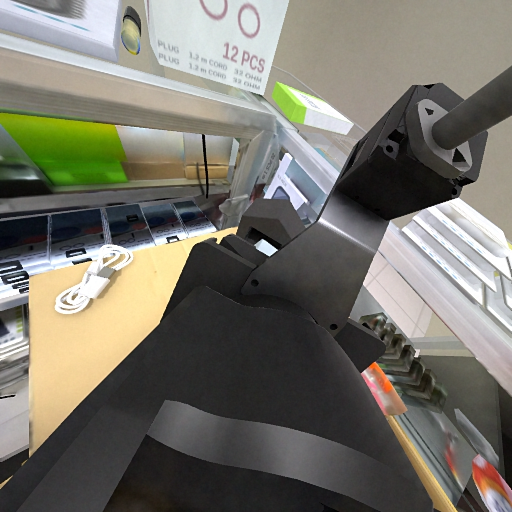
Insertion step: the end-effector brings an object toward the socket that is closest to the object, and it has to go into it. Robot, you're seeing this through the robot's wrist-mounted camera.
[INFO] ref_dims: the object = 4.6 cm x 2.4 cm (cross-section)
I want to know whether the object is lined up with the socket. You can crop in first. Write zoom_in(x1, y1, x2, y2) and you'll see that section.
zoom_in(230, 190, 360, 320)
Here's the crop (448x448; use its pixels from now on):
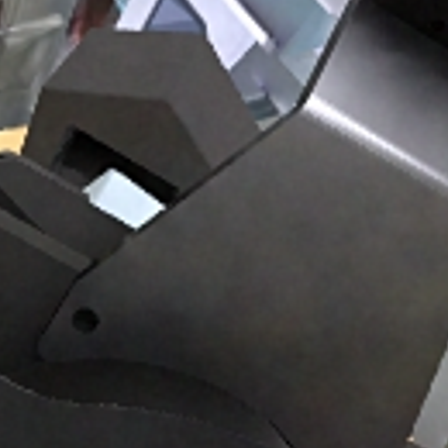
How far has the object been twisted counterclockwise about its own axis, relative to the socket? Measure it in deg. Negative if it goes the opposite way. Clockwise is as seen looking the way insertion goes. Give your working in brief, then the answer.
Across its leading end, its midline runs from (99, 176) to (191, 244)
Matched to the socket, that would run from (94, 181) to (198, 240)
So it's rolled about 13° clockwise
=> -13
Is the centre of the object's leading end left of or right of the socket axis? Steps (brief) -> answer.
Leading end at (146, 211), socket at (115, 183)
Gap along the axis ≈ 4.6 mm
Pushed straight in, it lands at (150, 203)
Its miss has a component of 39.9 px right
Scale that way ≈ 2.64 px/mm
Offset = 39.9 / 2.64 = 15.1 mm
=> Right
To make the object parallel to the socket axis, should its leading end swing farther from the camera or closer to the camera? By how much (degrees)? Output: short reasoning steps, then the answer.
If it were straight, the object would be seen about 49° from end-on
It's seen about 59° from end-on
Its back end leans 59 - 49 = 10° farther from the camera, so its leading end points closer to the camera
=> Farther, 10°
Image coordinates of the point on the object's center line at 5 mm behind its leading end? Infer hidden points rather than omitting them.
(141, 221)
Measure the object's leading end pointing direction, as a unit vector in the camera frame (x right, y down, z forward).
[0.42, -0.79, 0.45]
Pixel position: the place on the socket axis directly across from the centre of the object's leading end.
(111, 191)
